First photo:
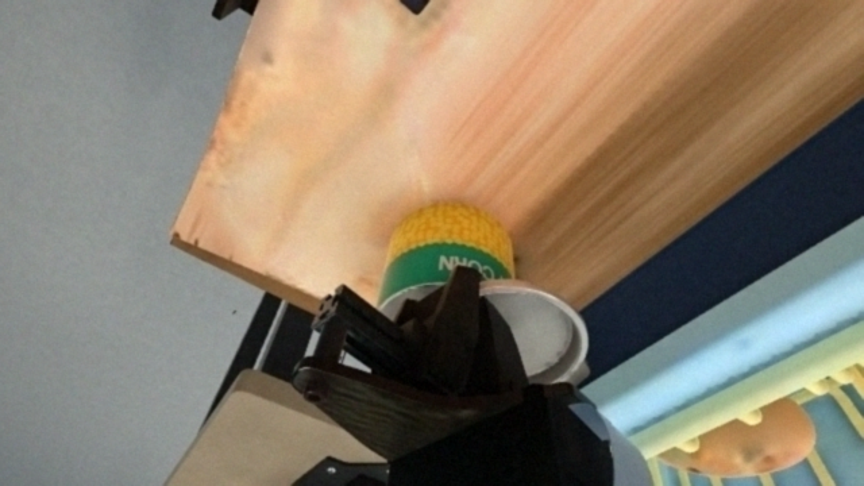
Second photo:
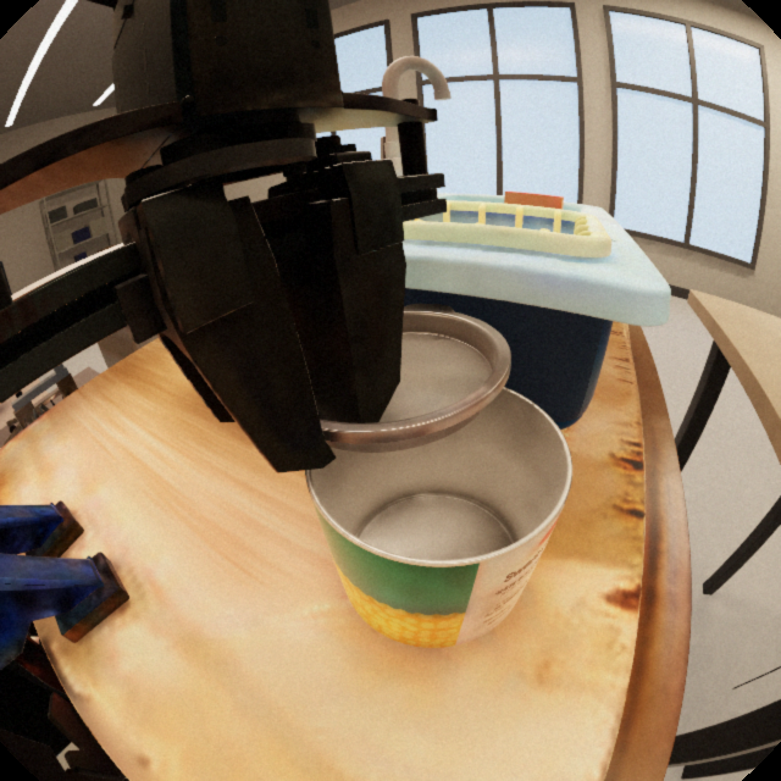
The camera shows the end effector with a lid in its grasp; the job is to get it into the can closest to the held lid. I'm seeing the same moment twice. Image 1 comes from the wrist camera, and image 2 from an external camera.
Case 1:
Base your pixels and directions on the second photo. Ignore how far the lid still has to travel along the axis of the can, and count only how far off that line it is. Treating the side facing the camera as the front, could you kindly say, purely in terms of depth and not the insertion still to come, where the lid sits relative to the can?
Behind it
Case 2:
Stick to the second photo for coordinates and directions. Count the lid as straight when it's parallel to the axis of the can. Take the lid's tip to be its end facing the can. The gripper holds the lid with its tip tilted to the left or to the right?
The tip is tilted to the right.
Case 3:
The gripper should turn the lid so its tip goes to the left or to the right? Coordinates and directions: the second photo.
So the tip goes to the left.
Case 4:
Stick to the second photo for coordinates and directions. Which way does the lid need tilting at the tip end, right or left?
Left
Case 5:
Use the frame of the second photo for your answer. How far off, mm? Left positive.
11.4 mm
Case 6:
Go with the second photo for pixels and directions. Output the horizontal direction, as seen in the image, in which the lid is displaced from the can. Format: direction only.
left
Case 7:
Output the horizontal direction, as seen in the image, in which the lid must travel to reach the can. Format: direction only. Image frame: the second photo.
right
